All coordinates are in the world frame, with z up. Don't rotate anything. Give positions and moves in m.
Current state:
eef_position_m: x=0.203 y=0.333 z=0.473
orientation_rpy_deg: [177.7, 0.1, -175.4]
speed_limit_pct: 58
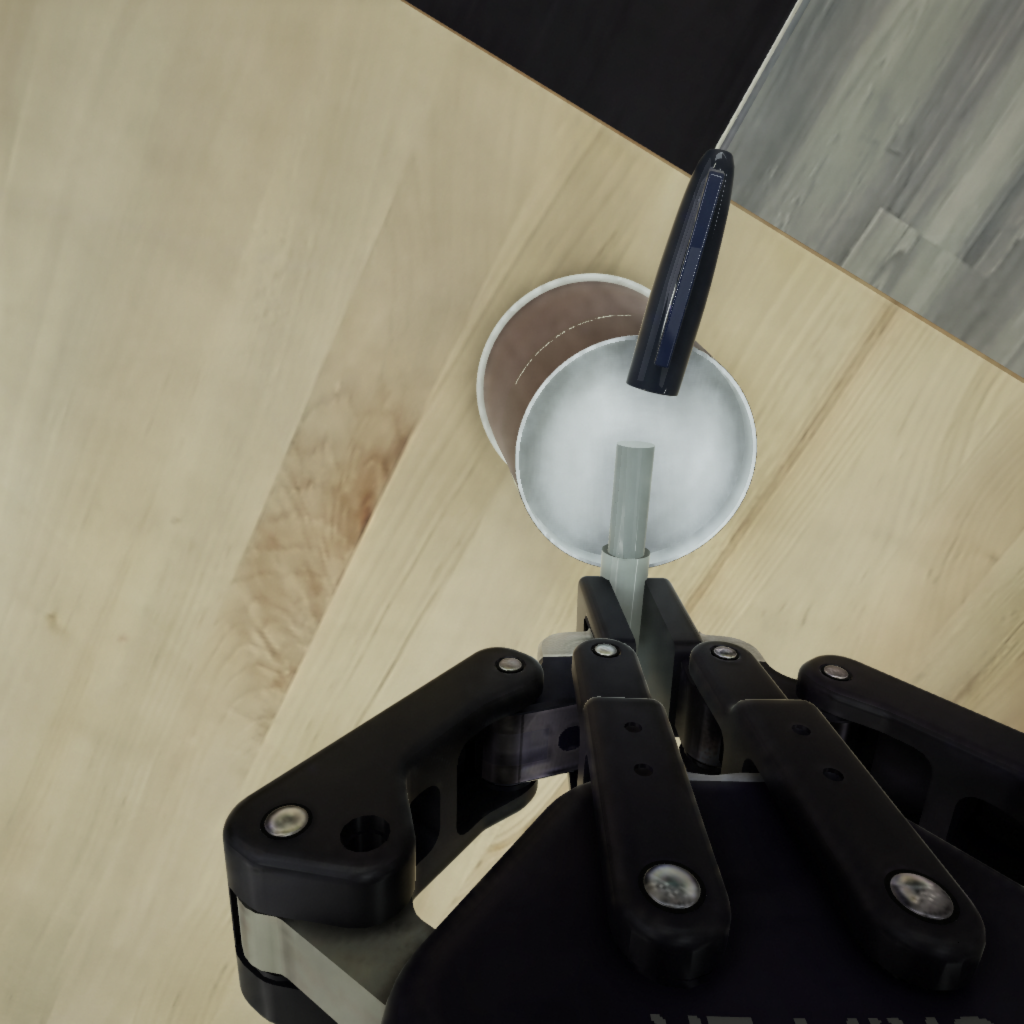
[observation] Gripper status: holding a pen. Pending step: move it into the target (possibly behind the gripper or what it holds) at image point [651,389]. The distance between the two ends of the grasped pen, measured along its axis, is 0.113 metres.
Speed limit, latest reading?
58%
